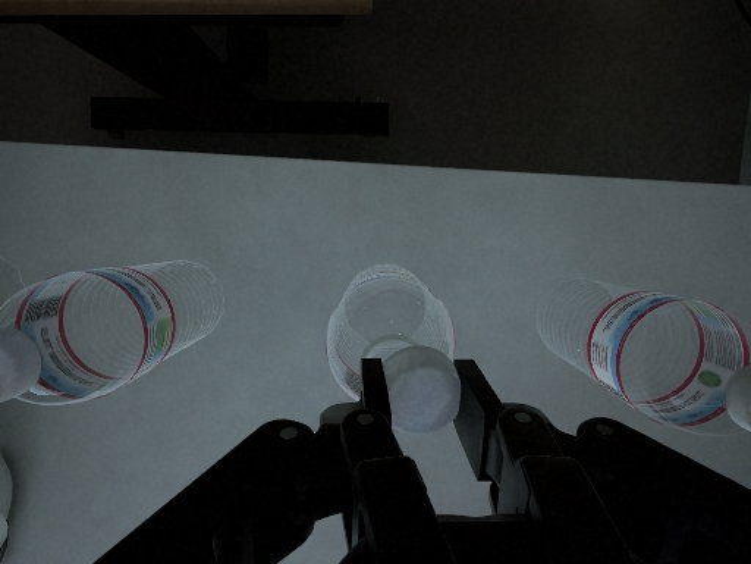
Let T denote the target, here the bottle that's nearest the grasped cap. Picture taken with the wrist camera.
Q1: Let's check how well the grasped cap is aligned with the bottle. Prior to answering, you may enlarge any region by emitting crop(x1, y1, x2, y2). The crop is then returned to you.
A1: crop(350, 280, 520, 450)
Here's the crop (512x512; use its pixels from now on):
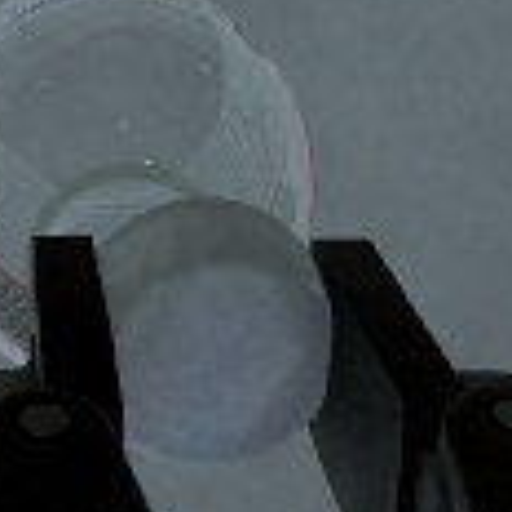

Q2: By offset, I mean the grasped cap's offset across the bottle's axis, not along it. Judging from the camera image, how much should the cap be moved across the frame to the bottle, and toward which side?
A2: 7.4 mm toward the left

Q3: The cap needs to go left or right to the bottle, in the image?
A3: Left

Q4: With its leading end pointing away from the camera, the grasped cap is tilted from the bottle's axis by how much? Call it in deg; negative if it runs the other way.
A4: -12

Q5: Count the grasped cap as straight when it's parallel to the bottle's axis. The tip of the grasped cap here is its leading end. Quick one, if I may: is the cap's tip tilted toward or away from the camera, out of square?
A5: Toward

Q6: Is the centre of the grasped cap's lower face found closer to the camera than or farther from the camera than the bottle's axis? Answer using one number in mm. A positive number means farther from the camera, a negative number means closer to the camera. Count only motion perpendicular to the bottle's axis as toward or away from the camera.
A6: -1.0

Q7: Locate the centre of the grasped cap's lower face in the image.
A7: (198, 308)

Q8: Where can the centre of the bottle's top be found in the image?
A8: (132, 291)

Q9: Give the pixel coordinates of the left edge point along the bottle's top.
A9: (43, 308)

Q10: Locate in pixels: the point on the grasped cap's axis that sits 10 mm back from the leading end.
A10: (211, 355)

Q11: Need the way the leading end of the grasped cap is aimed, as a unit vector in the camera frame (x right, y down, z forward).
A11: [-0.05, -0.30, 0.95]

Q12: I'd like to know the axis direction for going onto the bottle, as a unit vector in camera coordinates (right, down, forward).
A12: [0.00, -0.10, 1.00]

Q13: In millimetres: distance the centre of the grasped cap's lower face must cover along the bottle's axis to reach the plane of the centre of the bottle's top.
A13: 14.6 mm

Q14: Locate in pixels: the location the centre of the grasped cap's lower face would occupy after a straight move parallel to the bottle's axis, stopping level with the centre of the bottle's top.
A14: (189, 272)

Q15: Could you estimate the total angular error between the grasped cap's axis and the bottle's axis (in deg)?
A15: 12

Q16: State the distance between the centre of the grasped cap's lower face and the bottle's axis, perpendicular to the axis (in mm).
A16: 7.4
